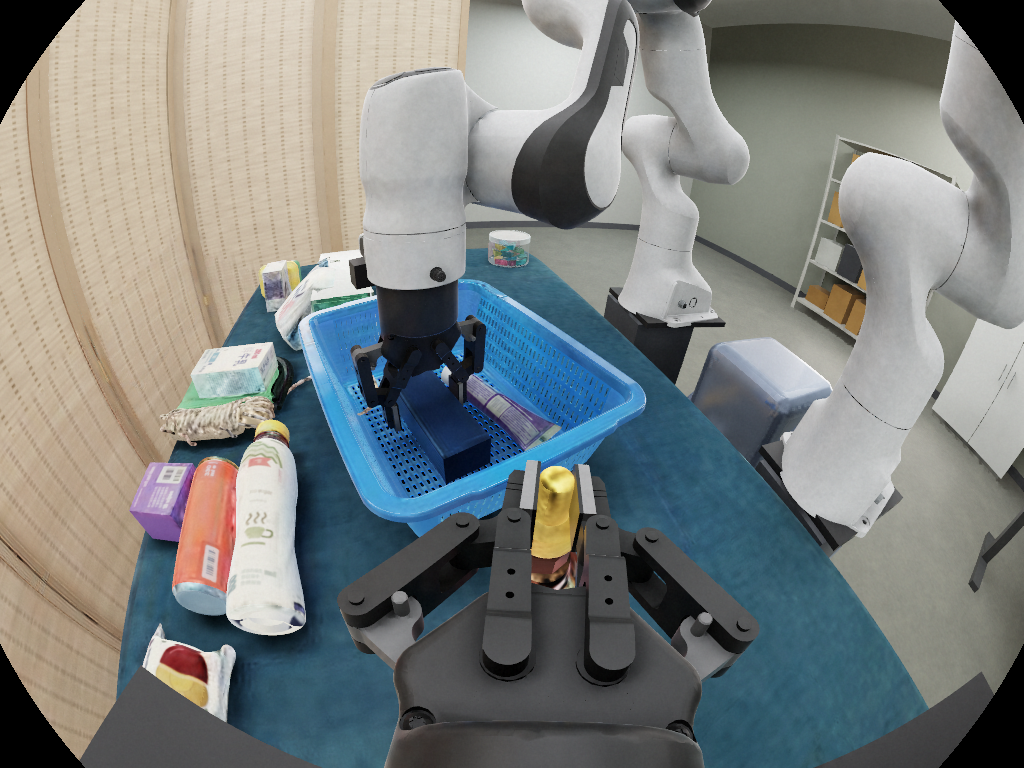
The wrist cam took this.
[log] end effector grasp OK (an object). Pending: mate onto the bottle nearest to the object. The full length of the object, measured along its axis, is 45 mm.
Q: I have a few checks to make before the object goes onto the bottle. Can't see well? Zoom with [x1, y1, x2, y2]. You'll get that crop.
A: [480, 460, 630, 610]
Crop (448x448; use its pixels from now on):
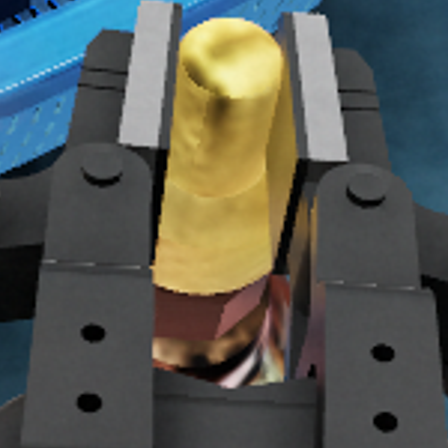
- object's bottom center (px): (198, 209)
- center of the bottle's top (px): (192, 235)
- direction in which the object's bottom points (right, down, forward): [-0.04, 0.78, 0.62]
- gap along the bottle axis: 2.3 mm
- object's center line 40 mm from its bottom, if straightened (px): (230, 67)
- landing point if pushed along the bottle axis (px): (196, 216)
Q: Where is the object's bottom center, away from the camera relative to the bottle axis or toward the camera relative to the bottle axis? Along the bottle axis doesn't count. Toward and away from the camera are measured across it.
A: away
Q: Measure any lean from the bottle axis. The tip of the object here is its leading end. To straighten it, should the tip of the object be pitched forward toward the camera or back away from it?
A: The tip should be pitched forward toward the camera.
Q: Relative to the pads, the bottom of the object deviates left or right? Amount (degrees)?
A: left, 1°
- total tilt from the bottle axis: 3°
